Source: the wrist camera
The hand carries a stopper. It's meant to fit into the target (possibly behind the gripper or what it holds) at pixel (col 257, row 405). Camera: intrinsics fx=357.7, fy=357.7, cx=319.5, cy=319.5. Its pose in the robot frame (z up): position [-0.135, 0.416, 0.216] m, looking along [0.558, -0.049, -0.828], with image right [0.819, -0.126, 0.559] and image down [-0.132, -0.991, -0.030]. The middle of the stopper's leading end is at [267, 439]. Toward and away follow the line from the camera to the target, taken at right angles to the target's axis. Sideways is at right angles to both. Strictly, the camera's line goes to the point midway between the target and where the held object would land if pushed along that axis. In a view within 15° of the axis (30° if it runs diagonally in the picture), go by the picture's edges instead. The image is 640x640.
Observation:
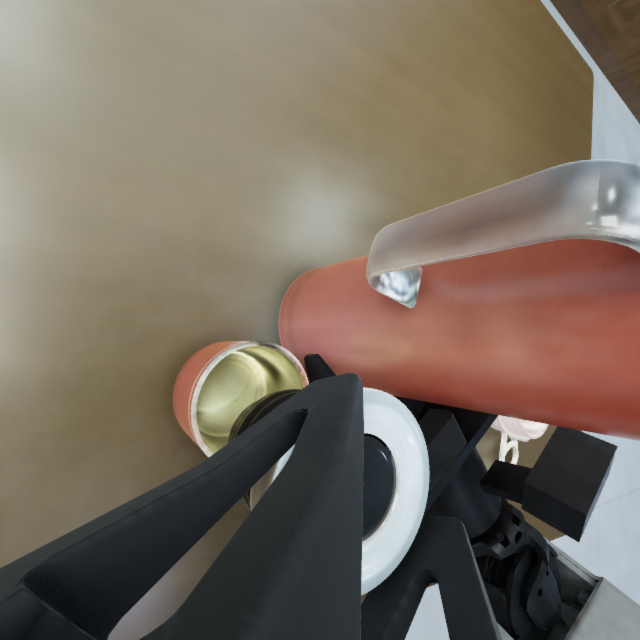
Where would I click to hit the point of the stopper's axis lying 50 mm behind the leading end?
[347, 482]

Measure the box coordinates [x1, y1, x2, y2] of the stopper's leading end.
[226, 397, 303, 483]

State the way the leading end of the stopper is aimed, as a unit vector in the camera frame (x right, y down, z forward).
[-0.55, 0.05, 0.83]

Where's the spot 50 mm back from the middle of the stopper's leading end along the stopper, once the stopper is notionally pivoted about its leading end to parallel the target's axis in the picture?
[348, 485]

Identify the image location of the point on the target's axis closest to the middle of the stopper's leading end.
[297, 421]

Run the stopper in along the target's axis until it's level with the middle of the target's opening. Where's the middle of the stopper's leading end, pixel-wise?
[230, 418]

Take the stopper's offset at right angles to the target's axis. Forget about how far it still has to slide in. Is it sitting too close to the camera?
Yes

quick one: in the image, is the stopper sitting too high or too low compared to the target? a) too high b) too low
b

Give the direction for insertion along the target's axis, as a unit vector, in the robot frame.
[0.00, 0.00, -1.00]

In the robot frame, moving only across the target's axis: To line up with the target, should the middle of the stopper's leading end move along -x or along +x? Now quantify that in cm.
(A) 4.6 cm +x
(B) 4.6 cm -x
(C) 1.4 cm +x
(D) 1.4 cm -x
C

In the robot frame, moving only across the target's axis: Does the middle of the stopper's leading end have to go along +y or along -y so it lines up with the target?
+y

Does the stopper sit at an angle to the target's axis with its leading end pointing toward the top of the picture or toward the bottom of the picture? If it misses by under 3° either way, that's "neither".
neither

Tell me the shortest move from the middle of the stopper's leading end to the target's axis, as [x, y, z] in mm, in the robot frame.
[14.1, 2.9, 0.0]

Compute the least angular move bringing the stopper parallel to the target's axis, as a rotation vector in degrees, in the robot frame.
[1, 0, 0]
